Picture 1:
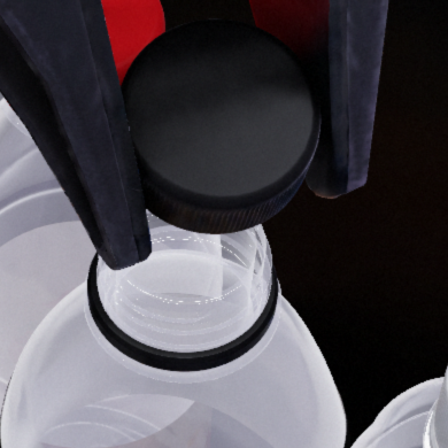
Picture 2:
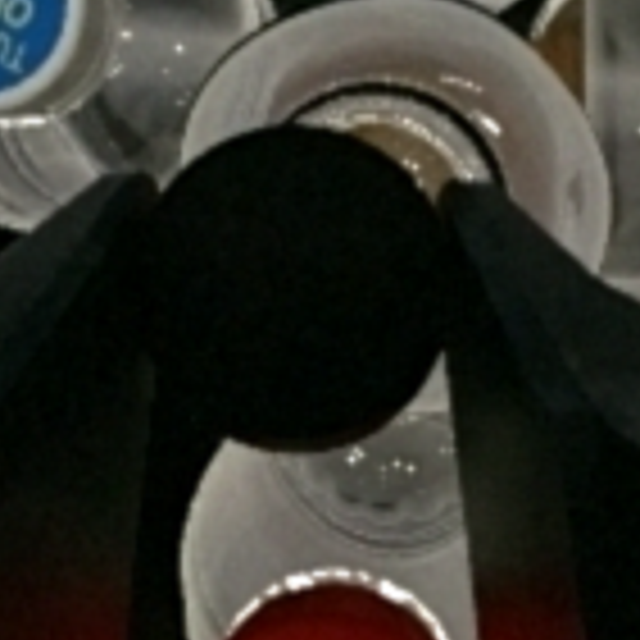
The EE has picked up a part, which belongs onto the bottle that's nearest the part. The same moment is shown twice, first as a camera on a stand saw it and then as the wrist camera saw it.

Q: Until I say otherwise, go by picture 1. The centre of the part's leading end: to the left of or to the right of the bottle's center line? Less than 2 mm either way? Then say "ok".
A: right
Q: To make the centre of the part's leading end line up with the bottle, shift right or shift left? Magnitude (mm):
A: 2.6 mm left
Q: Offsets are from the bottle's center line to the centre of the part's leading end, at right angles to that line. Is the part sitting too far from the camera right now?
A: Yes
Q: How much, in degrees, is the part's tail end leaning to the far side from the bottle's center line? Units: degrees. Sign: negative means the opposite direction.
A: -19
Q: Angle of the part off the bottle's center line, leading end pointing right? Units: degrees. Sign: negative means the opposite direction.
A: -5
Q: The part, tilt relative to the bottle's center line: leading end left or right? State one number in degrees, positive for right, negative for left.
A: -5
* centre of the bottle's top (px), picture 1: [186, 240]
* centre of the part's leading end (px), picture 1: [211, 140]
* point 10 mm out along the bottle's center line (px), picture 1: [189, 199]
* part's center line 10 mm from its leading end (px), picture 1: [219, 113]
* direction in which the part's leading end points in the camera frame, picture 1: [-0.06, 0.24, 0.97]
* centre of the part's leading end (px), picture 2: [295, 301]
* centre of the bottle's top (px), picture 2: [368, 223]
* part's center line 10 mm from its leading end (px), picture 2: [292, 278]
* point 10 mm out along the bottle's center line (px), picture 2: [362, 230]
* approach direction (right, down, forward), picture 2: [0.06, 0.04, 1.00]
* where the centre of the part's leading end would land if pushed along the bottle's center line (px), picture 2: [309, 287]
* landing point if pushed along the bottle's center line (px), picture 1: [206, 196]
